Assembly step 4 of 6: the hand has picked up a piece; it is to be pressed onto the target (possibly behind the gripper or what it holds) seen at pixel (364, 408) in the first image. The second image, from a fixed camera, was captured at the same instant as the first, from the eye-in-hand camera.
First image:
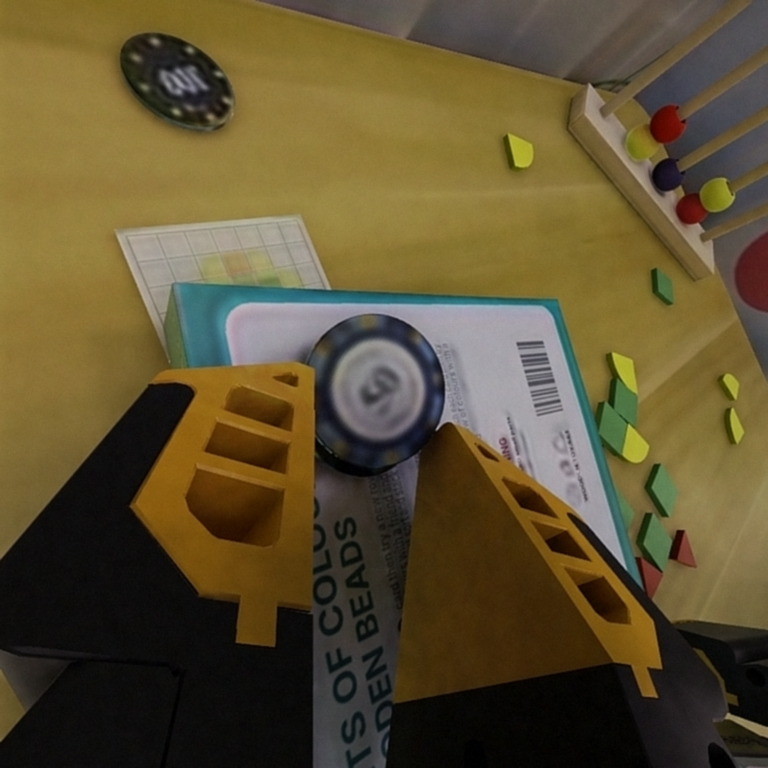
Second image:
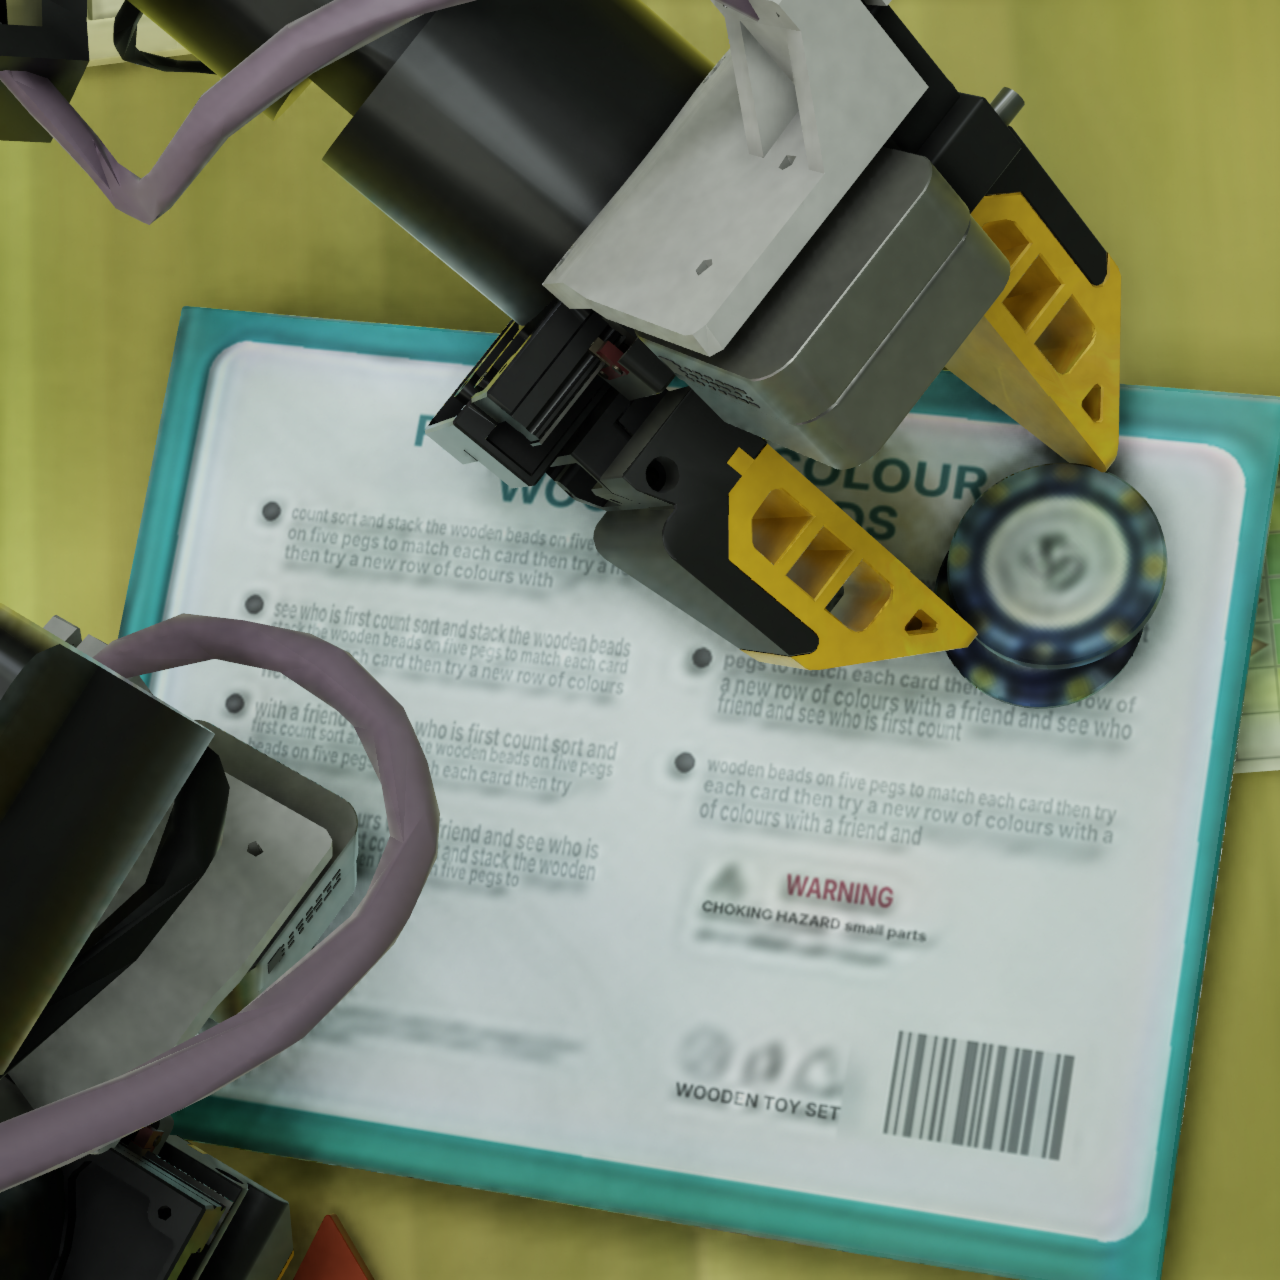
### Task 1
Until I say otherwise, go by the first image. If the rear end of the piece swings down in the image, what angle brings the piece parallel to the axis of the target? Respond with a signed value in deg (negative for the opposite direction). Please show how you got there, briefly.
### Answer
Leading end at x=375, y=390
10 mm back along its center line: x=390, y=388
If it were straight, that would be at x=395, y=381
The difference has a component of 5.0 px down in the image
At about 4.1 px/mm, that's 5.0 / 4.1 = 1.2 mm
Its rear end leans asin(1.2 / 10) = 7° that way, so its leading end points up in the image
Answer: -7
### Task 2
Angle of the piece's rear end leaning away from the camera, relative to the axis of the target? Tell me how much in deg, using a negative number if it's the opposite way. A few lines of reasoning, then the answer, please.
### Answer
Leading end at x=375, y=390
10 mm back along its center line: x=390, y=388
If it were straight, that would be at x=395, y=381
The difference has a component of 6.9 px towards the camera
At about 3.31 px/mm, that's 6.9 / 3.31 = 2.1 mm
Its rear end leans asin(2.1 / 10) = 12° that way, so its leading end points away from the camera
Answer: -12
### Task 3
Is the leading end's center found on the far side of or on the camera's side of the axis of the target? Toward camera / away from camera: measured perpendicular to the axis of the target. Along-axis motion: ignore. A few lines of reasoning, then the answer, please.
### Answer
Leading end at x=375, y=390, target at x=364, y=408
Gap along the axis ≈ 14.6 mm
Pushed straight on, it lands at x=350, y=401
Its miss has a component of 10.1 px towards the camera
Scale that way ≈ 2.91 px/mm
Offset = 10.1 / 2.91 = 3.5 mm
Answer: Camera's side
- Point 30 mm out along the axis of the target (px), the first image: x=424, y=385
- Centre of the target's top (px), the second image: x=1039, y=601
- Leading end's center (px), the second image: x=1057, y=568
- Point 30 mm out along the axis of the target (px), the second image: x=1038, y=572
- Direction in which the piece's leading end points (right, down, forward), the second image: [0.28, 0.35, 0.89]
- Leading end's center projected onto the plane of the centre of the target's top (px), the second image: x=1057, y=582
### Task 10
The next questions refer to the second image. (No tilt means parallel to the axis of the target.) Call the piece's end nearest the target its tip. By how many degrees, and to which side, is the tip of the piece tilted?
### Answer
8° to the right
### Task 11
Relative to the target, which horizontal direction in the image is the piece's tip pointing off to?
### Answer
Right
